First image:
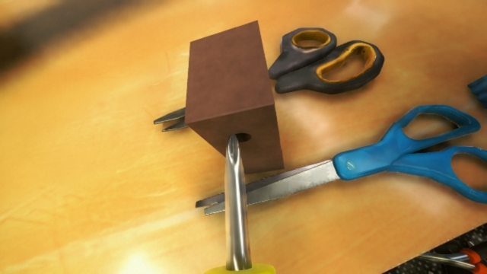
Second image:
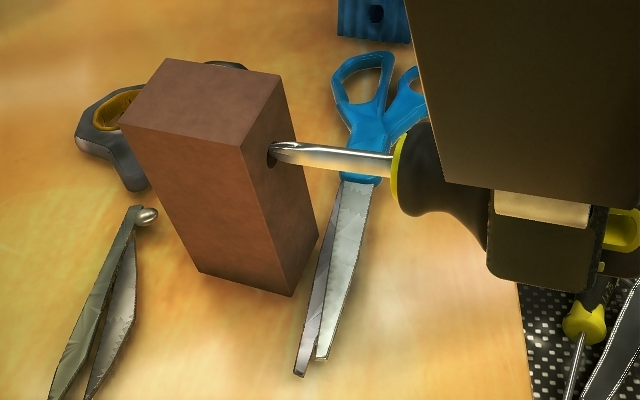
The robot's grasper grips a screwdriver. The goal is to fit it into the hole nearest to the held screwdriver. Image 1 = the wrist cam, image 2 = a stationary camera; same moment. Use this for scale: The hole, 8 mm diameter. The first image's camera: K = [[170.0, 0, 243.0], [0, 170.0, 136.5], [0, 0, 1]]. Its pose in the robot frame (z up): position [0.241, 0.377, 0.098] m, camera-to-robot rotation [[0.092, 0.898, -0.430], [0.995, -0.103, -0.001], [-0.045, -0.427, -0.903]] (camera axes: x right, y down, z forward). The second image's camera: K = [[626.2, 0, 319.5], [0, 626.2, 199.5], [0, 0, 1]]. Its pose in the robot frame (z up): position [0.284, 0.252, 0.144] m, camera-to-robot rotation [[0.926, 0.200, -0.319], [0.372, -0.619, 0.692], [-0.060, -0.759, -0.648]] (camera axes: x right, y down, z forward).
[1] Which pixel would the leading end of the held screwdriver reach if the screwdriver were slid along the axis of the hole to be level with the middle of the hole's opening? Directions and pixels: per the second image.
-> (267, 148)
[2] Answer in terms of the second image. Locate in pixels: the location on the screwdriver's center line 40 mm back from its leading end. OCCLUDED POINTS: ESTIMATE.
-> (413, 169)
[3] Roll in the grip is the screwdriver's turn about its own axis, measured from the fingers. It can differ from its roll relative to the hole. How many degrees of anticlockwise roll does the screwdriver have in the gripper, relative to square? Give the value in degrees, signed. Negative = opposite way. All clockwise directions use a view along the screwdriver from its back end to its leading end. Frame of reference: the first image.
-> -3
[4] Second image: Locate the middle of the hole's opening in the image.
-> (272, 154)
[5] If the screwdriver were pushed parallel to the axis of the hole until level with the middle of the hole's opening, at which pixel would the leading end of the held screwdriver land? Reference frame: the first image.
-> (232, 133)
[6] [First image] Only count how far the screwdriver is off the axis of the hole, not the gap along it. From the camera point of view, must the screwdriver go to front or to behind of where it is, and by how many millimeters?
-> To behind, 4 mm
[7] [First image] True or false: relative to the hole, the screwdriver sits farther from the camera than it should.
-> False
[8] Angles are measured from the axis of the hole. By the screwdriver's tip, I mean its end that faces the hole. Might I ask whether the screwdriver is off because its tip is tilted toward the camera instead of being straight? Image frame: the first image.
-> No
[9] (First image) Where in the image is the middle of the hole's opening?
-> (240, 137)
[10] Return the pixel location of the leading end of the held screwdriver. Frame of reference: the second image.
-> (270, 149)
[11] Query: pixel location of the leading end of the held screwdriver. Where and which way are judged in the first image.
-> (232, 136)
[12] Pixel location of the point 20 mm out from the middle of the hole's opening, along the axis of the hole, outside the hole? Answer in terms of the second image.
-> (340, 168)
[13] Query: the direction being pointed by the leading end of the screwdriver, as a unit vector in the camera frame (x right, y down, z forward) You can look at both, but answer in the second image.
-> [-0.91, -0.16, 0.38]
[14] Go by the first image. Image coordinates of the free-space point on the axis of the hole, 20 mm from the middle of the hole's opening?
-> (246, 194)
